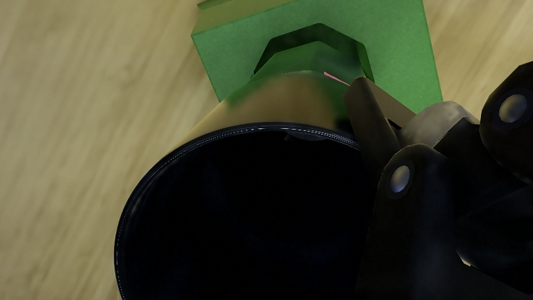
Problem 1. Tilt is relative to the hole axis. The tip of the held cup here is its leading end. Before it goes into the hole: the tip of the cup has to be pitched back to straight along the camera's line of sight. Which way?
Toward the lens
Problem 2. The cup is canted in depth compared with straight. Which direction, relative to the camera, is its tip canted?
Away from the camera
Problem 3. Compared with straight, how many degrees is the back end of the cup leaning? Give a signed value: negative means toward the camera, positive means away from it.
-7°
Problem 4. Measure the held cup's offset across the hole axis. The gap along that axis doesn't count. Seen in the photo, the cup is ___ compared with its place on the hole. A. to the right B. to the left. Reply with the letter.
B
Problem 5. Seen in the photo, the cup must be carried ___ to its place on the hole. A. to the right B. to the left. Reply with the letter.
A
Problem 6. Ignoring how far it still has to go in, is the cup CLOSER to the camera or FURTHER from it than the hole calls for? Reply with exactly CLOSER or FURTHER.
FURTHER
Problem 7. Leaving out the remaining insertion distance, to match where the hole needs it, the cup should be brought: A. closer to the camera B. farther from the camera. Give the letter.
A
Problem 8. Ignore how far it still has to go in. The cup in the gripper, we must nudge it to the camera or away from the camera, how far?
To the camera, 3.1 mm.
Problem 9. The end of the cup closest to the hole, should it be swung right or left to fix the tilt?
It should be swung left.
